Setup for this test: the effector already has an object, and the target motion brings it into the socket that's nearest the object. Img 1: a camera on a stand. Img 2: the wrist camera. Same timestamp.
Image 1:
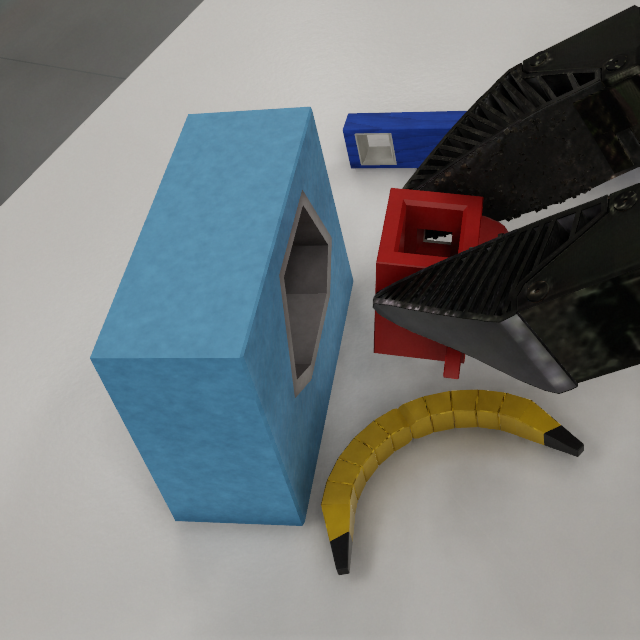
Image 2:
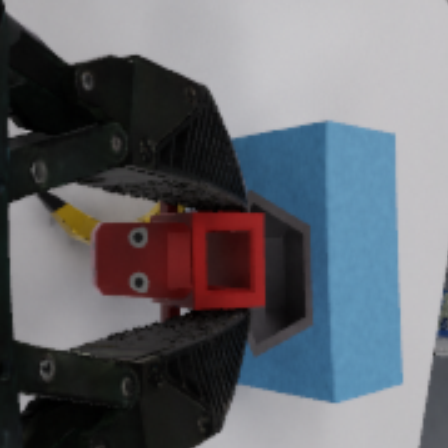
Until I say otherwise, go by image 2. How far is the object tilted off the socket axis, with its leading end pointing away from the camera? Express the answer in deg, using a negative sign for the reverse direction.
-10.2
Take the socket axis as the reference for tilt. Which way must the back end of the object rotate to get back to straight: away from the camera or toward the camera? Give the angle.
Toward the camera, 10.2°
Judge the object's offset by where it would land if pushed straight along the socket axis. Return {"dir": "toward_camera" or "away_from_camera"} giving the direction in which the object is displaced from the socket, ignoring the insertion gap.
{"dir": "toward_camera"}
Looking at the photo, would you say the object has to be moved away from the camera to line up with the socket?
Yes
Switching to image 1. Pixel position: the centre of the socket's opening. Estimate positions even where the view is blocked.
[306, 285]
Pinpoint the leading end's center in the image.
[381, 271]
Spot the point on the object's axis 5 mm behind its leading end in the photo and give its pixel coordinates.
[400, 273]
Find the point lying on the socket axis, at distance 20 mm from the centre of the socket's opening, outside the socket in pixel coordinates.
[377, 284]
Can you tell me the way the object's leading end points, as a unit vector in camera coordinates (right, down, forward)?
[-0.99, -0.11, 0.13]
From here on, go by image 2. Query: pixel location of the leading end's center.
[238, 259]
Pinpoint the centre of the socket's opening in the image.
[270, 274]
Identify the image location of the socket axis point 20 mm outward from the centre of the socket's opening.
[227, 276]
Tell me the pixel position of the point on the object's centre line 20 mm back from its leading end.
[181, 259]
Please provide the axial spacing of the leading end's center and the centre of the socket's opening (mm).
23.7
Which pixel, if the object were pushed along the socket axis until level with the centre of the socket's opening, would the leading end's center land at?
[290, 257]
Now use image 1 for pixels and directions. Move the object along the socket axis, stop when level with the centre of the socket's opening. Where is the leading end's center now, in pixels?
[294, 273]
